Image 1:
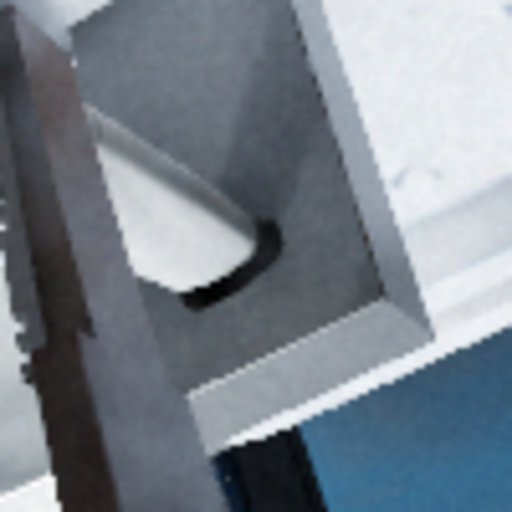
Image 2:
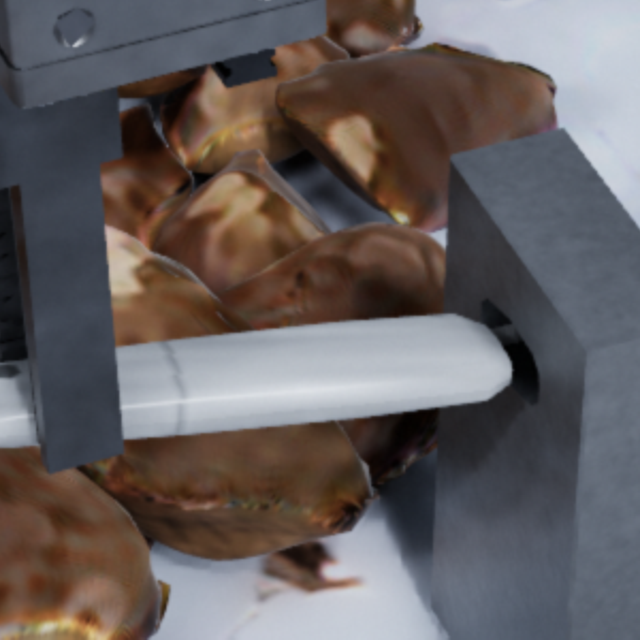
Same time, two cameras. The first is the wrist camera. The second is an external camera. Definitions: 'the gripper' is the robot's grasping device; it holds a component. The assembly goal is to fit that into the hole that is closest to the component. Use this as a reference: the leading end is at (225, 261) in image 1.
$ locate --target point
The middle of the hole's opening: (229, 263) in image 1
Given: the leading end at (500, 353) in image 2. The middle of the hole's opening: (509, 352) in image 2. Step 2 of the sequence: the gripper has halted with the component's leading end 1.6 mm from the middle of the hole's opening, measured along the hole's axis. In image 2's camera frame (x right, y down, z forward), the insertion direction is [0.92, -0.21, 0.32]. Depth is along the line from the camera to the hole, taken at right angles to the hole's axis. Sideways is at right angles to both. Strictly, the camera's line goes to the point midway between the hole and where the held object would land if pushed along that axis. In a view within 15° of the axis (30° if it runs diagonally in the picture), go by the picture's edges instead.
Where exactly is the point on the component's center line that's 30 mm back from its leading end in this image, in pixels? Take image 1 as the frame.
(140, 209)

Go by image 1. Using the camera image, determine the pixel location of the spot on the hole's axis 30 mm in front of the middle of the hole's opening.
(133, 195)

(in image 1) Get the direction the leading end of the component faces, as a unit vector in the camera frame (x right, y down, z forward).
[0.44, 0.35, 0.82]

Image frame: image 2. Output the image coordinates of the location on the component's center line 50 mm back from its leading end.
(214, 382)

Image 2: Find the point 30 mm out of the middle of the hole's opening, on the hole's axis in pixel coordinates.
(341, 395)

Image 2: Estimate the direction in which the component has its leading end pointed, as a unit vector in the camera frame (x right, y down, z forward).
[0.93, -0.07, 0.37]

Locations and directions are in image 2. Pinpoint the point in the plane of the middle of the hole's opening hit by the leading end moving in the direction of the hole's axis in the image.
(509, 351)

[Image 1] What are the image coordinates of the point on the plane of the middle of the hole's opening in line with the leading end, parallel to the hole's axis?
(229, 264)

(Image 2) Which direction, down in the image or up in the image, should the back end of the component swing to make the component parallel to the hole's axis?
Down

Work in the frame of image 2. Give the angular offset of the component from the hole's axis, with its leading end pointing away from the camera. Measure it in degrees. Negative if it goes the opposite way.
+4

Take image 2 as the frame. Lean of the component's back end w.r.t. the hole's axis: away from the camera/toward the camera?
Toward

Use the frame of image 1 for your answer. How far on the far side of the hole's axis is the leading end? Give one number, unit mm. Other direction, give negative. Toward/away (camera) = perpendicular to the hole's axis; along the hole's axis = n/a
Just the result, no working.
0

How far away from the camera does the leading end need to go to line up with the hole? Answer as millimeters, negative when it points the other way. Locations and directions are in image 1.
0
